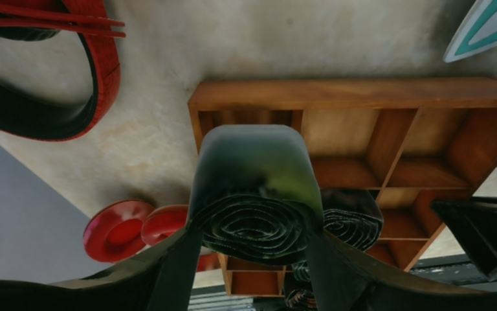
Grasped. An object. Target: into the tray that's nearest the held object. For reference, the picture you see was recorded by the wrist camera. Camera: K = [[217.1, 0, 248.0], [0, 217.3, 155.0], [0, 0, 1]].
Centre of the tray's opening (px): [251, 153]
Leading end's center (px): [252, 164]
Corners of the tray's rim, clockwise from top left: [197, 110], [303, 109], [293, 187], [211, 187]
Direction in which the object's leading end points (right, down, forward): [0.03, -0.67, 0.74]
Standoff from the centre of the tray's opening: 16.4 mm
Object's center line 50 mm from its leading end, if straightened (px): [251, 215]
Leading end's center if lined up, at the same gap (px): [250, 165]
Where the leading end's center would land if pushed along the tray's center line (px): [253, 152]
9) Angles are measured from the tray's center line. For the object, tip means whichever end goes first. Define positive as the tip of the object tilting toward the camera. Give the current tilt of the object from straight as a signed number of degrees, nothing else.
5
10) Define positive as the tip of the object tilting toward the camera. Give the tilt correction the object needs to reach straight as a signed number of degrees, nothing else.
-5
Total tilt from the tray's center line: 5 deg
